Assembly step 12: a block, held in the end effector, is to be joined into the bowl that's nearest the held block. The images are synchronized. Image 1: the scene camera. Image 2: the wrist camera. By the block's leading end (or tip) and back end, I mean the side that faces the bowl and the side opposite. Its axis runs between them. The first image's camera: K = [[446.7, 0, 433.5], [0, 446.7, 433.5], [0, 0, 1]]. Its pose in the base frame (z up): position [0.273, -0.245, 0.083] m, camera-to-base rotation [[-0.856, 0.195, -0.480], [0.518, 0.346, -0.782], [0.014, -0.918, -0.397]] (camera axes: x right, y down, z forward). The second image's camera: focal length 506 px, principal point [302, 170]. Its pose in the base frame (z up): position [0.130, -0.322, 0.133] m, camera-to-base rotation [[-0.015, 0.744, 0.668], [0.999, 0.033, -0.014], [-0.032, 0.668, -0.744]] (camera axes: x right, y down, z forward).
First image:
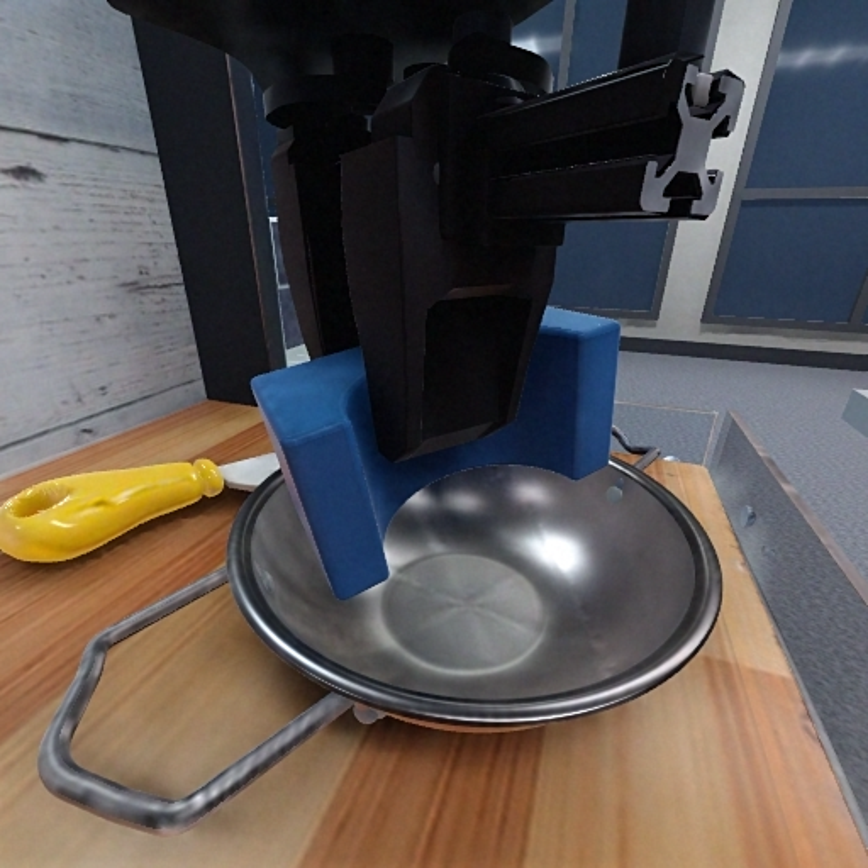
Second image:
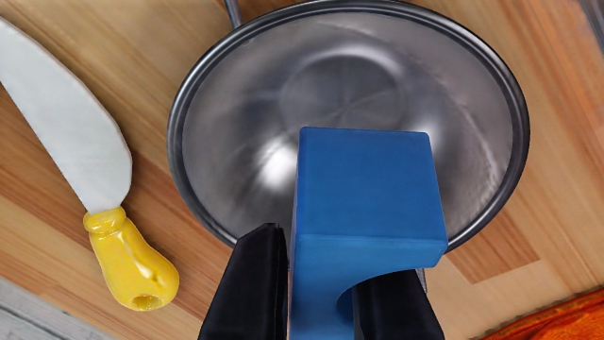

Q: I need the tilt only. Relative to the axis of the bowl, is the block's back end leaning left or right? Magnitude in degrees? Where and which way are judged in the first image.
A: 8 degrees left

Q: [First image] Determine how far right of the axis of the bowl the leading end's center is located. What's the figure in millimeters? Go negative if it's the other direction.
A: -3.6

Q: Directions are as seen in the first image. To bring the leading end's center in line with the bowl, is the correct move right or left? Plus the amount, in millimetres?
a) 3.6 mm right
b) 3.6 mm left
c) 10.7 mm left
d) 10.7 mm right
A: a

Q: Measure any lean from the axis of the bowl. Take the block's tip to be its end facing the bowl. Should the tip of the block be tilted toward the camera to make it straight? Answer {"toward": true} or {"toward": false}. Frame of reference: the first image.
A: {"toward": true}

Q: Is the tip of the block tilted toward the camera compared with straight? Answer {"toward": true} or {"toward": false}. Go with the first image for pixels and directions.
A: {"toward": false}

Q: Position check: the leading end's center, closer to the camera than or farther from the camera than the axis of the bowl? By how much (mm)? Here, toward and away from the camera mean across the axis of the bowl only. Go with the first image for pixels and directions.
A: 4.3 mm closer

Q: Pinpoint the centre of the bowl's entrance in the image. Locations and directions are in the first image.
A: [468, 503]

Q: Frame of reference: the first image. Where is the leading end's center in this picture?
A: [452, 488]

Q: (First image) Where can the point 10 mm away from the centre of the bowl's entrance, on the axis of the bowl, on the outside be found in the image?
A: [470, 462]

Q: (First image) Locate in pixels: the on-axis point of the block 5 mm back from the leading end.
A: [449, 468]

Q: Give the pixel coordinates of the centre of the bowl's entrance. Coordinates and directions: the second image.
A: [344, 170]

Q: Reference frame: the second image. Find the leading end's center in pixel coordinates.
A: [349, 200]

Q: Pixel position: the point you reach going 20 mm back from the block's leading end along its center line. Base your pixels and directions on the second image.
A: [352, 266]

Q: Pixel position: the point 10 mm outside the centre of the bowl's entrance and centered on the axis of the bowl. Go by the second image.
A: [346, 196]

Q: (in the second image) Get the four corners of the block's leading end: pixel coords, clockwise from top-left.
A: [299, 122], [433, 130], [384, 254], [289, 250]

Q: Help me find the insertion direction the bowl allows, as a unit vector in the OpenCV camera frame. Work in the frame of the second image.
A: [0.03, -0.67, 0.74]

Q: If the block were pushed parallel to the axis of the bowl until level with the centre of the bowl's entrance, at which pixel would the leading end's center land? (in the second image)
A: [348, 184]

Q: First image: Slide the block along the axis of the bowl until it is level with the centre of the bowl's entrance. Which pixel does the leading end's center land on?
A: [451, 513]
